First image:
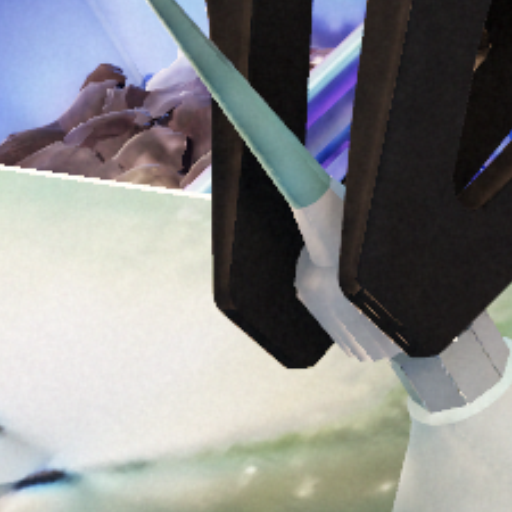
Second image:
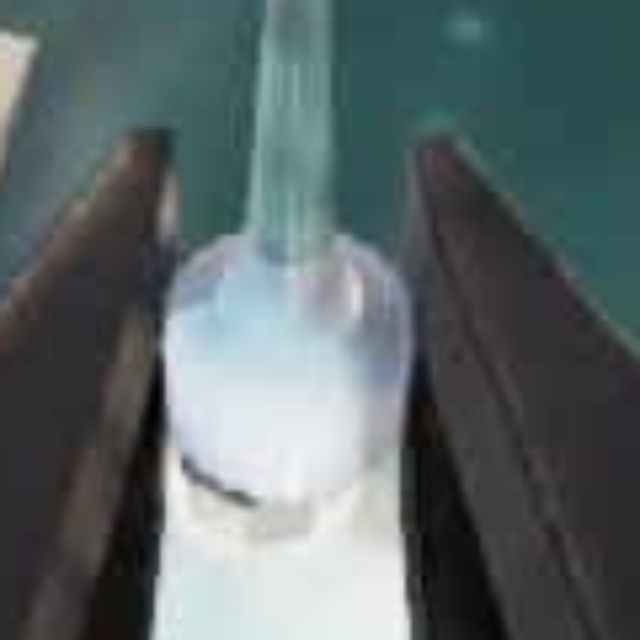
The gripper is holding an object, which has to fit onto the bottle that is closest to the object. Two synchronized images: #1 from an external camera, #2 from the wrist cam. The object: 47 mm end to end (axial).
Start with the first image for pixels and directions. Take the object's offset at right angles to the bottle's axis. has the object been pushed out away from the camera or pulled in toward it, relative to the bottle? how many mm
pushed out away from the camera, 1.1 mm
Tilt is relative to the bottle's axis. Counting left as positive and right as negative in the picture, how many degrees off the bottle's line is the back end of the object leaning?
5°
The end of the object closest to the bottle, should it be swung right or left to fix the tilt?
It should be swung left.
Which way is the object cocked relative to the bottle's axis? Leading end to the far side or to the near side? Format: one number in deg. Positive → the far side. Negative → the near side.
4
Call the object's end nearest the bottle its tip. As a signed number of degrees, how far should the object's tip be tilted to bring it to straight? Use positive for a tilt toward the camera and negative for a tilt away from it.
+4°
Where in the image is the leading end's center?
(402, 307)
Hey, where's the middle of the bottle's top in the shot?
(430, 324)
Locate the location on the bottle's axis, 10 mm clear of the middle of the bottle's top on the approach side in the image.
(387, 256)
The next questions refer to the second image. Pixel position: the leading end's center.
(286, 401)
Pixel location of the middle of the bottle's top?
(258, 426)
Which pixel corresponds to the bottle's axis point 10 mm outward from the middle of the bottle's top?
(255, 359)
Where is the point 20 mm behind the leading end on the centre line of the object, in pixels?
(290, 216)
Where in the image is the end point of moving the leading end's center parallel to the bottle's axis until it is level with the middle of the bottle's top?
(286, 422)
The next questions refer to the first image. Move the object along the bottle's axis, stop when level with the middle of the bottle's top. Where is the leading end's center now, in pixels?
(415, 328)
